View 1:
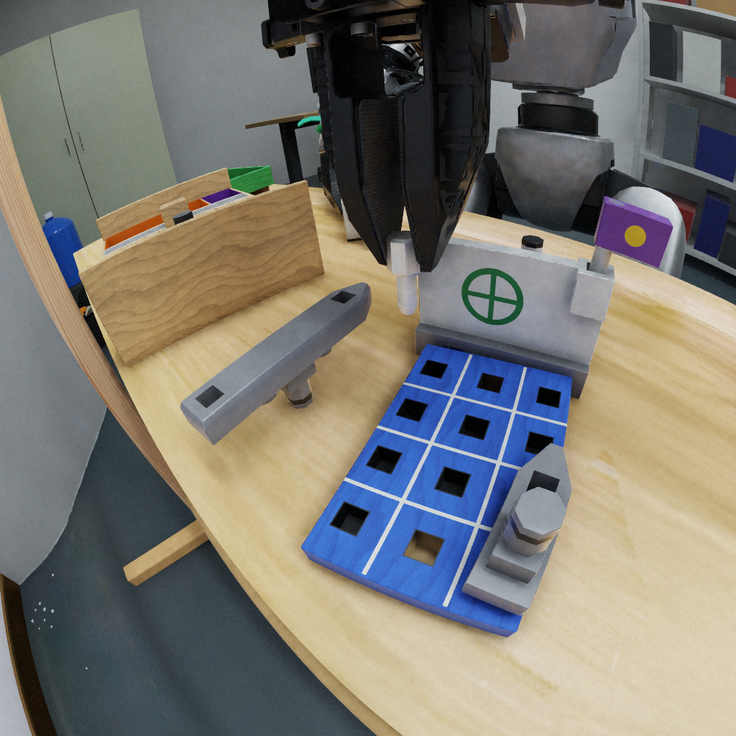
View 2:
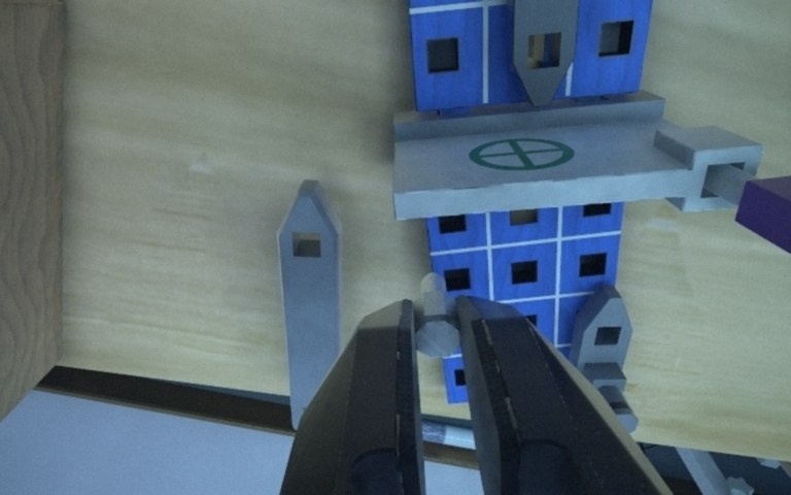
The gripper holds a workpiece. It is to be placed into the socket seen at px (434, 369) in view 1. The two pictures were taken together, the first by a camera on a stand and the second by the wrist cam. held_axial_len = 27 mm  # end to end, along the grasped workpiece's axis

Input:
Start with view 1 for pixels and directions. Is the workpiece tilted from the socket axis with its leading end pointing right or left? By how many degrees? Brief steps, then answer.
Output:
Leading end at (407, 312)
20 mm back along its center line: (405, 256)
If it were straight, that would be at (404, 258)
The difference has a component of 1.3 px right
At about 3.26 px/mm, that's 1.3 / 3.26 = 0.4 mm
Its back end leans asin(0.4 / 20) = 1° that way, so its leading end points left
So: left, 1°

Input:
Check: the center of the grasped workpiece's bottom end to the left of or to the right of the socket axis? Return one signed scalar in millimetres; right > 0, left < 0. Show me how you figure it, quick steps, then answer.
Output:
Leading end at (407, 312), socket at (434, 369)
Gap along the axis ≈ 25.9 mm
Pushed straight in, it lands at (410, 370)
Its miss has a component of 23.3 px left
Scale that way ≈ 2.65 px/mm
Offset = 23.3 / 2.65 = 8.8 mm
So: -8.8

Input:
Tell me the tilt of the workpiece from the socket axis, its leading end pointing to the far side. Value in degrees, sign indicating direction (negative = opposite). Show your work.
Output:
If it were straight, the workpiece would be seen about 57° from end-on
It's seen about 62° from end-on
Its back end leans 62 - 57 = 5° to the far side, so its leading end points to the near side
So: -5
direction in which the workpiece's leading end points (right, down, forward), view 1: [0.08, 0.80, 0.59]
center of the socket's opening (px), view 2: (452, 220)
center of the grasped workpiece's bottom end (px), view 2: (432, 279)
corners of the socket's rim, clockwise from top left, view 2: (438, 210), (464, 207), (465, 230), (440, 233)
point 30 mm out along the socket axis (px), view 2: (463, 271)
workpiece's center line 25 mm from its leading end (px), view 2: (437, 333)
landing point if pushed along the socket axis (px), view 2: (428, 234)

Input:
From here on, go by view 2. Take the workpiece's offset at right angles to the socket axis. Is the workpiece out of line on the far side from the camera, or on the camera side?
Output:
On the far side from the camera, 3.5 mm.

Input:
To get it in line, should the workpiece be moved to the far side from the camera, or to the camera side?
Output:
To the camera side, 3.5 mm.
